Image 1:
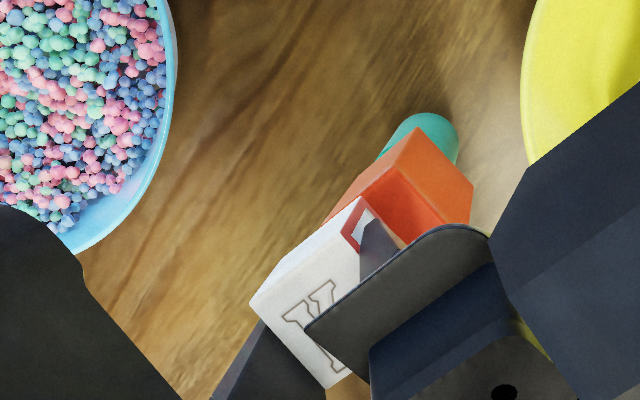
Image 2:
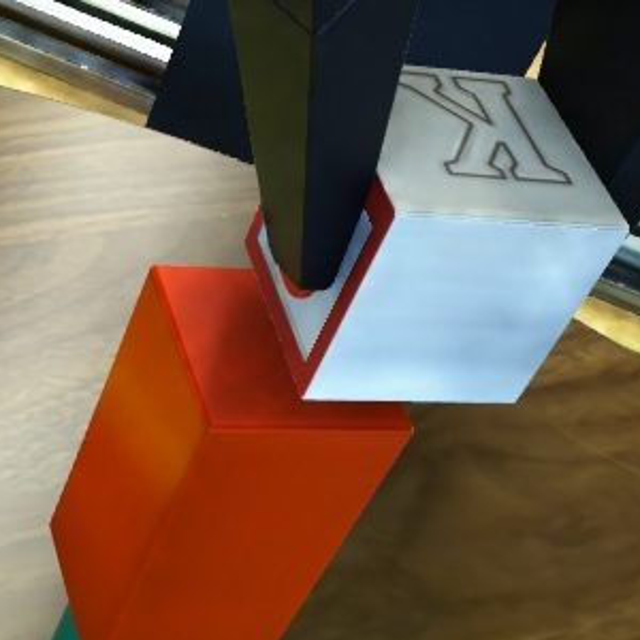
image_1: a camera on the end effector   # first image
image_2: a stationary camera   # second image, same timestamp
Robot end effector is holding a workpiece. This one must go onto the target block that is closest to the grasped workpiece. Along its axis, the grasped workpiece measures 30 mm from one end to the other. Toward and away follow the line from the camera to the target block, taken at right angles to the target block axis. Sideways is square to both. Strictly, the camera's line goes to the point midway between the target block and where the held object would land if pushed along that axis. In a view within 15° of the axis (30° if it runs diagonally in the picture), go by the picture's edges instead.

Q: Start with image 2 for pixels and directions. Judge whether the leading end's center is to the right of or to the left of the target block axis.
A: right
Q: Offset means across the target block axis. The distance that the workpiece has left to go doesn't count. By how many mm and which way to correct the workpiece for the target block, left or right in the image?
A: 9 mm left
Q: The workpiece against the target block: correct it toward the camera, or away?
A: toward the camera
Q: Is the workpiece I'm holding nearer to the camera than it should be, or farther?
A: It's farther than it should be.
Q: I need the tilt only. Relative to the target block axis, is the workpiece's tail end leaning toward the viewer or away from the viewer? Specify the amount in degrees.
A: 0 deg
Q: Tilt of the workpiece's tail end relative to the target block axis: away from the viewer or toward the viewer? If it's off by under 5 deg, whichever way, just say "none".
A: none
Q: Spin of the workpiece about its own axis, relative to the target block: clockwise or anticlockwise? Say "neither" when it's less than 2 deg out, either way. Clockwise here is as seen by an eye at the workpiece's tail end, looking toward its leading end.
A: neither
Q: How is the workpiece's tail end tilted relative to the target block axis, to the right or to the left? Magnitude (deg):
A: left, 1 deg
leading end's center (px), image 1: (354, 266)
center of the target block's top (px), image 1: (389, 238)
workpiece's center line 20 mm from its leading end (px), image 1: (340, 297)
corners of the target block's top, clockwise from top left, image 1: (315, 230), (393, 164), (467, 247), (385, 308)
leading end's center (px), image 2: (375, 322)
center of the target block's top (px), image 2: (282, 343)
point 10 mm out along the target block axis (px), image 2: (309, 290)
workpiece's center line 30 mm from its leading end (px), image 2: (473, 140)
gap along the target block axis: 5 mm
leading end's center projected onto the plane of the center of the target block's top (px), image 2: (359, 349)
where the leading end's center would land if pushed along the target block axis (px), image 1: (358, 259)
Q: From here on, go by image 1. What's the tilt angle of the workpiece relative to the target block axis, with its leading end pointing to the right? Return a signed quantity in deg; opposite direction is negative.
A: -1
